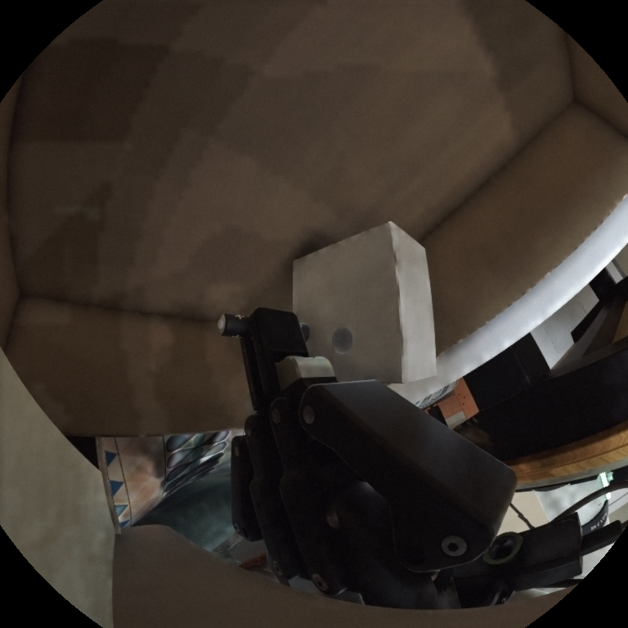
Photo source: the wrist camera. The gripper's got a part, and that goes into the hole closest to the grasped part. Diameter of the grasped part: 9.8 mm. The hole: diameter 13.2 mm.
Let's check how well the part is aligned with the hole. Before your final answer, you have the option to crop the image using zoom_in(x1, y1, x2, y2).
zoom_in(270, 290, 370, 390)
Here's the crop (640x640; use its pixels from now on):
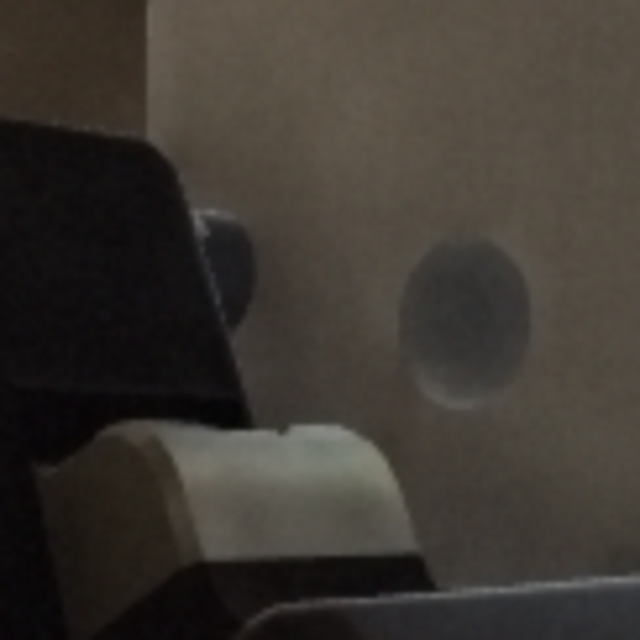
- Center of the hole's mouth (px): (462, 322)
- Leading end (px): (223, 277)
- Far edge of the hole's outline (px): (398, 317)
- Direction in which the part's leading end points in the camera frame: [0.77, 0.13, 0.62]
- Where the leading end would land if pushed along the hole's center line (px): (343, 288)
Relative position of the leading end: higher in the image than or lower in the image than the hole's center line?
Higher
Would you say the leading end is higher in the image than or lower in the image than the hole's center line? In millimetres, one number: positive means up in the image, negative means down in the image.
2
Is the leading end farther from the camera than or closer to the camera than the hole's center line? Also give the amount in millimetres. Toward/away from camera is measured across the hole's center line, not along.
13 mm farther
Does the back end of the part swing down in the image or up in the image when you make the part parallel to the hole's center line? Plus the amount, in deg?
1° down
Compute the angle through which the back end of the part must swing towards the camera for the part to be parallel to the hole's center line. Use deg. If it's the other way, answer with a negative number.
5
